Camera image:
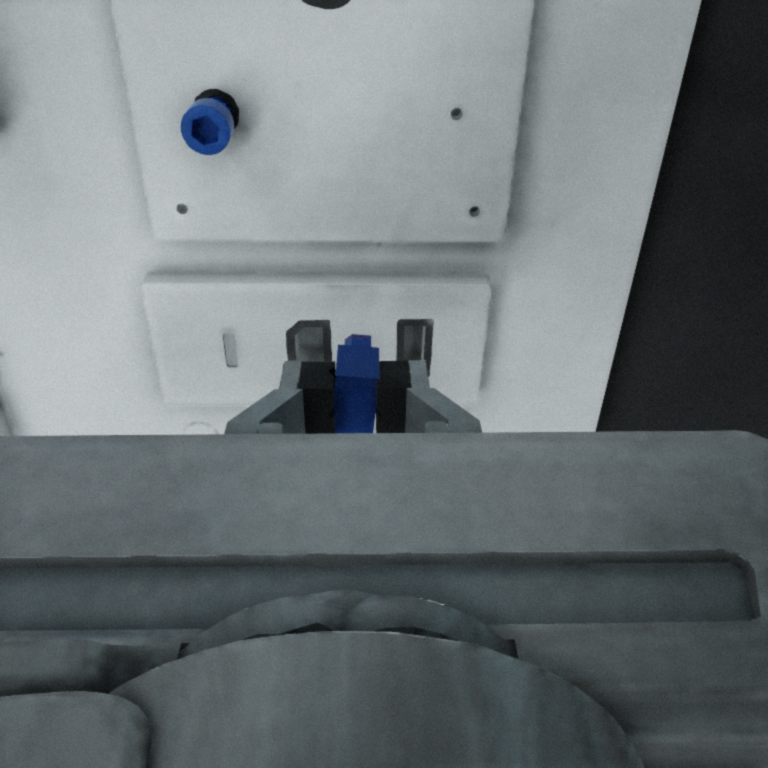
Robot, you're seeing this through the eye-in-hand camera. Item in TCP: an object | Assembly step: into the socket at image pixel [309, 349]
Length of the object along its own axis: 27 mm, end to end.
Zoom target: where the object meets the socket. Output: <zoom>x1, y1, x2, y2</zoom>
<zoom>210, 210, 450, 450</zoom>
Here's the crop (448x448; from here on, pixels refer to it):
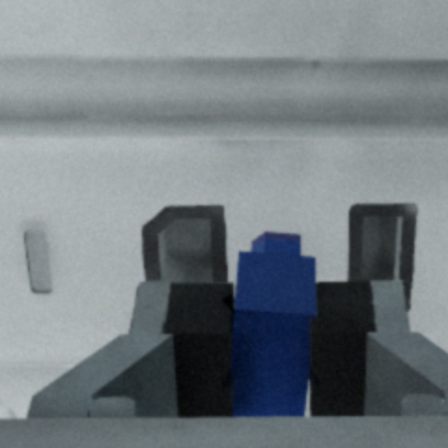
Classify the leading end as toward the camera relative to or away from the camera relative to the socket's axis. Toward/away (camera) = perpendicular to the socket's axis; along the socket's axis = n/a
Toward
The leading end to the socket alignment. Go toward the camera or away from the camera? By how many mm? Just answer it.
Away, 14.6 mm
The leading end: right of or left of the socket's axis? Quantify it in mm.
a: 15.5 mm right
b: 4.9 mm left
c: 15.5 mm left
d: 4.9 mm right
a
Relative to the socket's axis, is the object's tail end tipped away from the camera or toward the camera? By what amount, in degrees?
Toward, 1°
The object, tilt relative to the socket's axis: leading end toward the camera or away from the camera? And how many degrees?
Away, 1°
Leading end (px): (272, 275)
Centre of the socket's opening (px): (185, 260)
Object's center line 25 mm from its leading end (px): (270, 363)
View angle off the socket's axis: 33°
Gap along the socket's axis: 25.3 mm
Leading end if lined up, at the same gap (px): (176, 339)
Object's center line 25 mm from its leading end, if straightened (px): (271, 366)
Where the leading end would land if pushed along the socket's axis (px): (273, 199)
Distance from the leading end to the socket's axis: 21.3 mm
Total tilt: 1°
